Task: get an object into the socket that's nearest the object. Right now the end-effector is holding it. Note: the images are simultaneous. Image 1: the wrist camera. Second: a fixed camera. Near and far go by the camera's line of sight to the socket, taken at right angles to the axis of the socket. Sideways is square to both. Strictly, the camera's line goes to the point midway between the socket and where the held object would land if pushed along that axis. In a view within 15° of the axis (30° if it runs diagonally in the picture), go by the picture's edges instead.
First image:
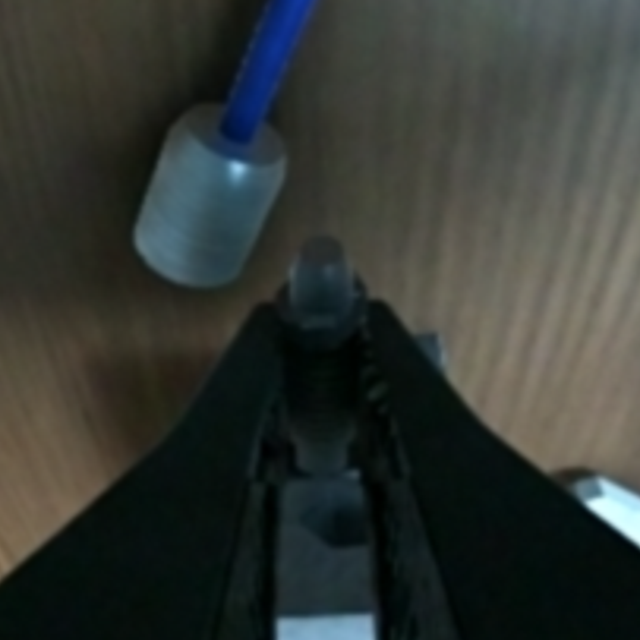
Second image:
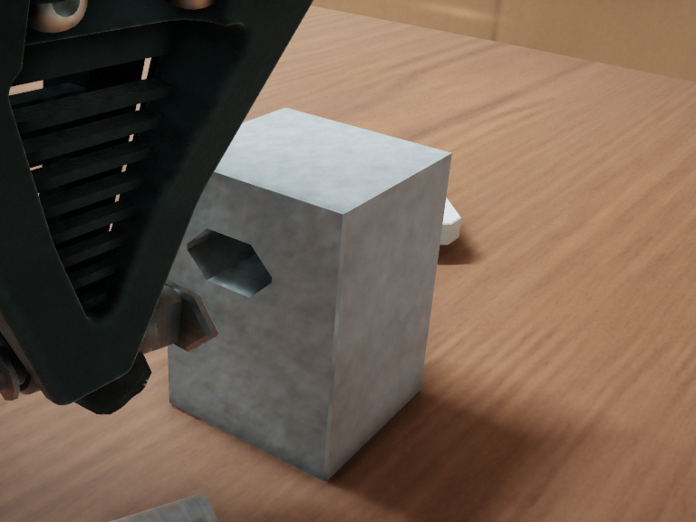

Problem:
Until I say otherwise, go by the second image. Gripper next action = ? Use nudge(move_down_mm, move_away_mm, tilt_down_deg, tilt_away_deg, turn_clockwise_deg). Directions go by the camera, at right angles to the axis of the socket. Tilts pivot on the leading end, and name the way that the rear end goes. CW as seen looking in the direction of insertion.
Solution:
nudge(-3.6, 4.5, 10, 2, 0)
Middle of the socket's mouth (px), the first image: (365, 516)
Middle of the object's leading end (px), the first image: (321, 451)
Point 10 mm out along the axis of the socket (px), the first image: (362, 486)
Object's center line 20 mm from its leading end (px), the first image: (321, 383)
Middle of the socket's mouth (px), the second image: (228, 263)
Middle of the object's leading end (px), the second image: (179, 311)
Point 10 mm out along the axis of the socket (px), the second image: (195, 280)
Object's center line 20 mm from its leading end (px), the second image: (89, 339)
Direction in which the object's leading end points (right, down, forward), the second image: [0.59, -0.19, 0.78]
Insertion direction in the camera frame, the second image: [0.54, -0.35, 0.76]
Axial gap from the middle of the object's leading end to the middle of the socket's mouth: 20.9 mm
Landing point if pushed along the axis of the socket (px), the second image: (249, 270)
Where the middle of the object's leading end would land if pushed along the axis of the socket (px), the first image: (331, 519)
